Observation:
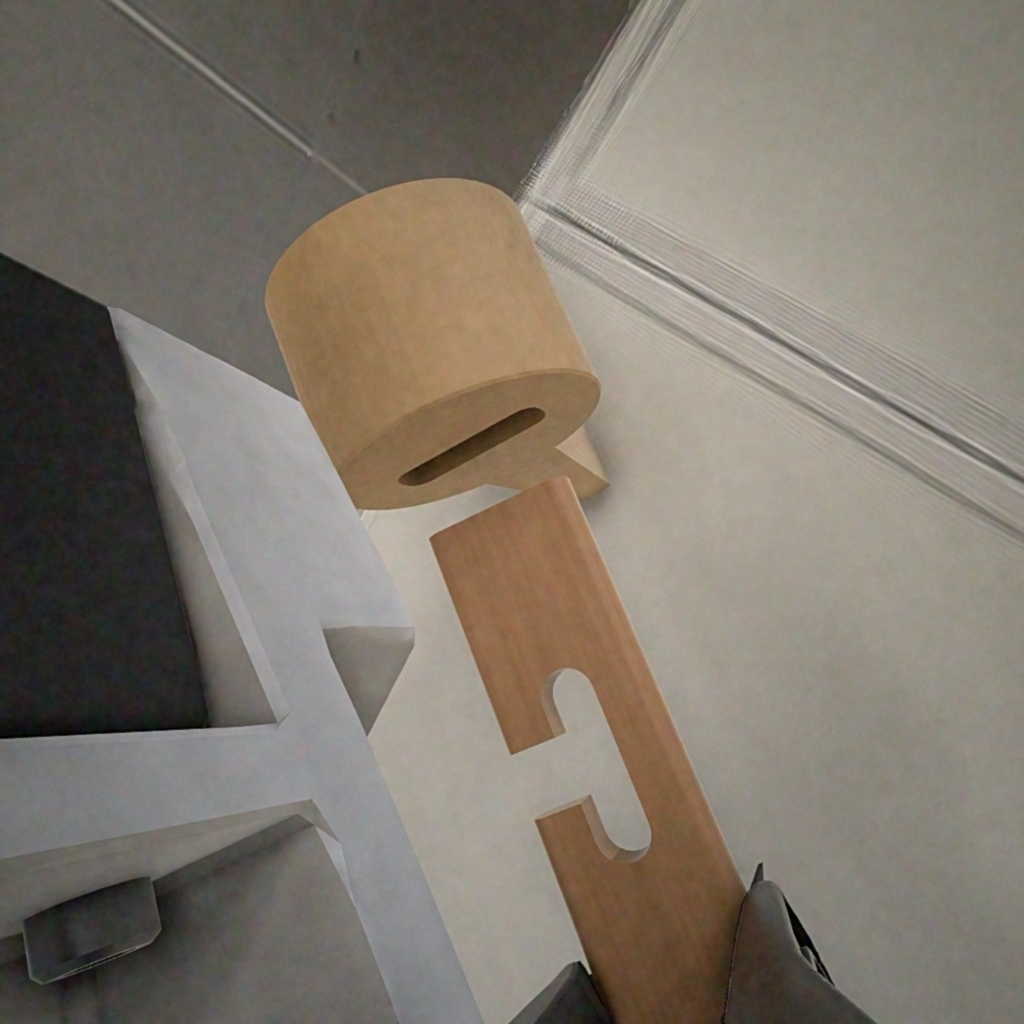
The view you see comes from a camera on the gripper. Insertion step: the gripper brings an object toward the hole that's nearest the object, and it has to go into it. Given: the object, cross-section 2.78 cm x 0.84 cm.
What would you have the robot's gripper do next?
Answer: Turn the object 6° anticlockwise, as seen from its rear end. Then push it straight in.
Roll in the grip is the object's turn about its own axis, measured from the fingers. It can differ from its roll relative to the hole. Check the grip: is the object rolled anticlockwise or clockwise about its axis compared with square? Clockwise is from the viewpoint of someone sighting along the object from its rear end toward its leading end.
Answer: Clockwise
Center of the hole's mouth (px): (471, 448)
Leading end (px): (498, 510)
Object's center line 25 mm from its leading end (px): (550, 639)
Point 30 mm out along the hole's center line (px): (533, 598)
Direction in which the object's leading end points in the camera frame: [-0.37, -0.90, 0.25]
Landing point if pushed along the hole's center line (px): (473, 448)
